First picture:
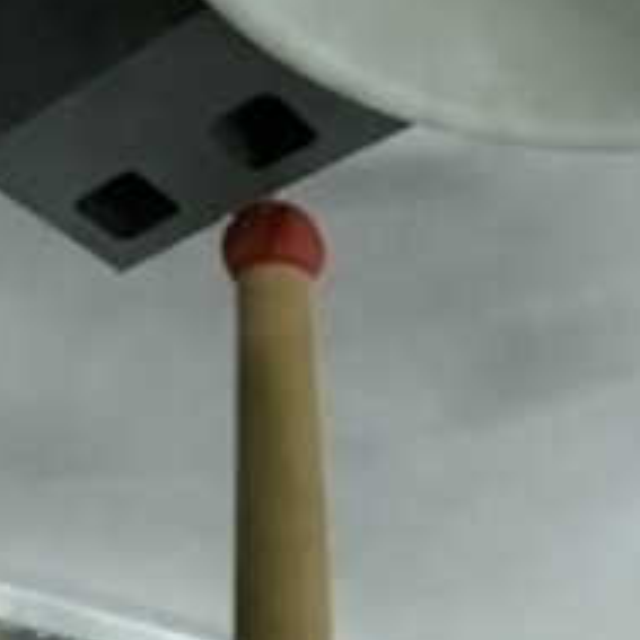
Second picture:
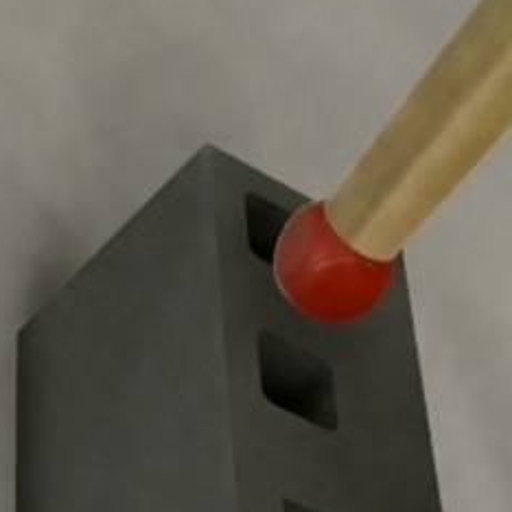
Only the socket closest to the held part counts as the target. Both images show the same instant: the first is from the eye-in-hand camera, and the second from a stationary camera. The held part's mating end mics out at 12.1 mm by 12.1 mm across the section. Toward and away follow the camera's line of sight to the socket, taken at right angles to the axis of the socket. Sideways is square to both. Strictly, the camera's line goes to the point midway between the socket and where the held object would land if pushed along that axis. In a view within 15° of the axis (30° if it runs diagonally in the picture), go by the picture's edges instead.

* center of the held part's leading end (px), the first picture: [272, 215]
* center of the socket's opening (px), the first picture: [261, 132]
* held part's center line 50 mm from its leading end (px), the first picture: [282, 528]
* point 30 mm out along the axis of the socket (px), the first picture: [276, 287]
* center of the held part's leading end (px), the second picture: [305, 295]
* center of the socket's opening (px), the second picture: [297, 380]
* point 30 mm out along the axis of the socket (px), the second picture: [452, 245]
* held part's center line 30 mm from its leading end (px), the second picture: [444, 125]
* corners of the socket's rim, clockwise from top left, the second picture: [255, 324], [331, 362], [339, 435], [262, 399]
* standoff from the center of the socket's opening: 10.0 mm
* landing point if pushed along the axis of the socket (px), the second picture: [256, 339]
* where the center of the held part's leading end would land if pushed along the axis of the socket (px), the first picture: [267, 167]

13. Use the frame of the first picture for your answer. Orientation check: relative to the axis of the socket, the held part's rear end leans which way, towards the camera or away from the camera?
away

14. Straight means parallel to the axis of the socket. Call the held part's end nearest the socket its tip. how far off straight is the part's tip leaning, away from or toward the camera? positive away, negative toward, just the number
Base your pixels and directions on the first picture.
-7°

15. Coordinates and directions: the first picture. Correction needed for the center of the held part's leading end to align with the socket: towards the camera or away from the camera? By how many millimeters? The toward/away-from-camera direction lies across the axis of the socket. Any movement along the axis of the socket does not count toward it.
towards, 7.5 mm

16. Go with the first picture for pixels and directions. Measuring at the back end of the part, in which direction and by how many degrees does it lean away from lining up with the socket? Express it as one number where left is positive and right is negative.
+2°

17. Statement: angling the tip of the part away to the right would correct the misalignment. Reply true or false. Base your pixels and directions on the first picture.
false

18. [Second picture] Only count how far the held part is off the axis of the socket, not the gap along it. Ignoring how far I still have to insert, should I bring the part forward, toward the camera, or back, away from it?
I should bring it back.

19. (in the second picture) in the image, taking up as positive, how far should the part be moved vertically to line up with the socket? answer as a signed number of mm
-7.5 mm

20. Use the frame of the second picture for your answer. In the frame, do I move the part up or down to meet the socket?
down
